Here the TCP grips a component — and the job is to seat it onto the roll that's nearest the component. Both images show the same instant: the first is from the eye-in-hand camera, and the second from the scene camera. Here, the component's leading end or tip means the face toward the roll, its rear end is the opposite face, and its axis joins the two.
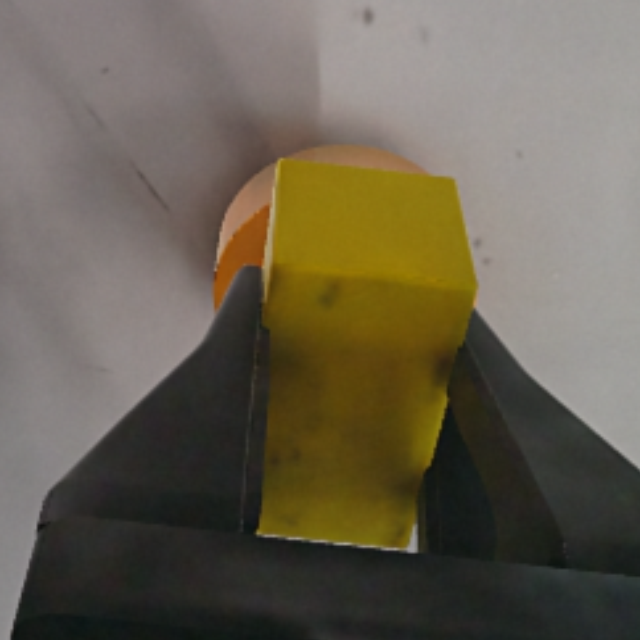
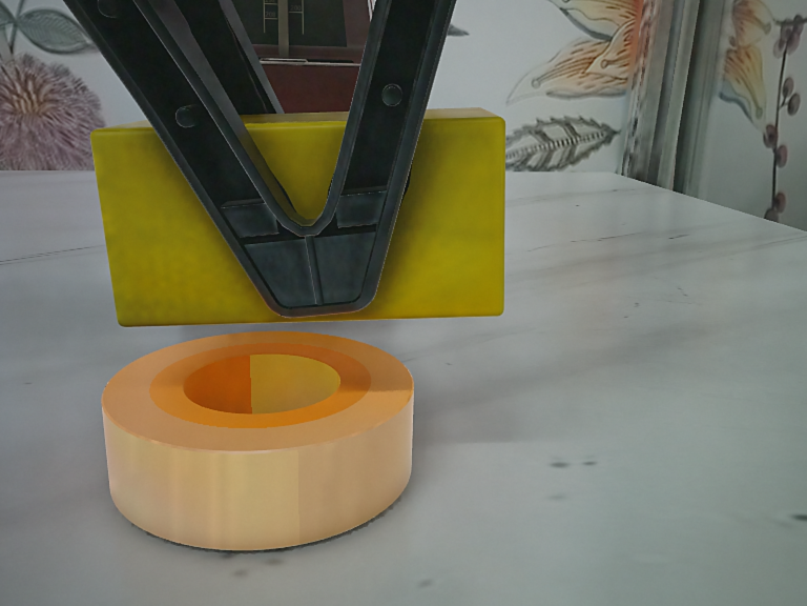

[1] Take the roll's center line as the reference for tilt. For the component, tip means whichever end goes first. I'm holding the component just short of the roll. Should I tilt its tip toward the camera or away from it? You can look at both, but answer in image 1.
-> Away from the camera.
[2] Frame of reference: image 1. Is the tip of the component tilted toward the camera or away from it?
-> toward
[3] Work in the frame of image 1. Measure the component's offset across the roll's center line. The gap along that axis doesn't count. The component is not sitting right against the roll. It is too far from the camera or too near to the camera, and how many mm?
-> Too near to the camera, by 9.8 mm.
